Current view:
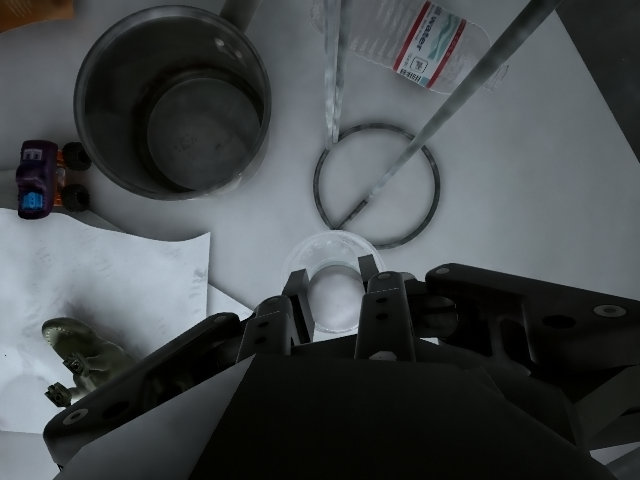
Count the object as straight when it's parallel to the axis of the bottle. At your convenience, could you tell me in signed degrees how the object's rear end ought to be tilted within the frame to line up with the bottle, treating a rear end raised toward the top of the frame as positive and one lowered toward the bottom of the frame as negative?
+17°
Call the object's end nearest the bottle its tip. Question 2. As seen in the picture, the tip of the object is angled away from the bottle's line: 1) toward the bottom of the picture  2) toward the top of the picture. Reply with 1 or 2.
2
